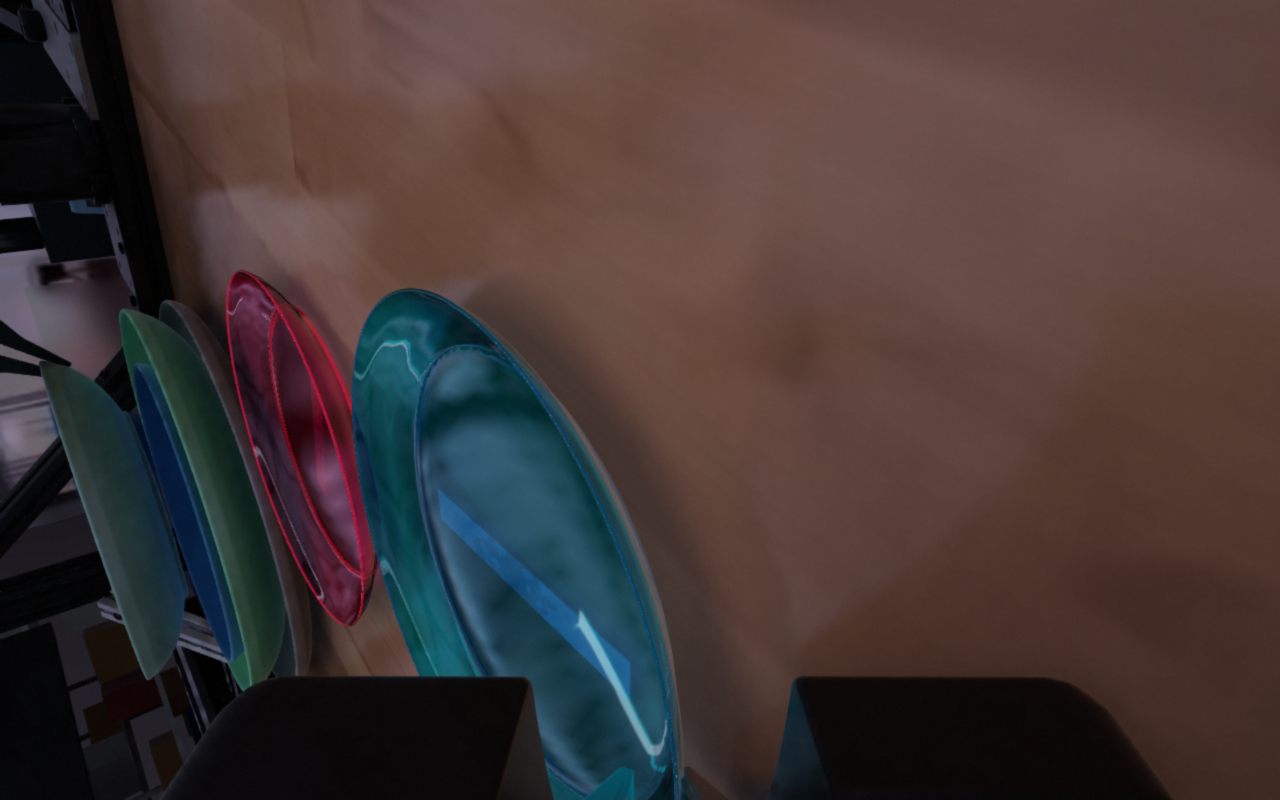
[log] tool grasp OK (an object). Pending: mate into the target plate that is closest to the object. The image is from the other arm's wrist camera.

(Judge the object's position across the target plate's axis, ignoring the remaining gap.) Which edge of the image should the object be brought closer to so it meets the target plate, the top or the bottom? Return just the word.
bottom
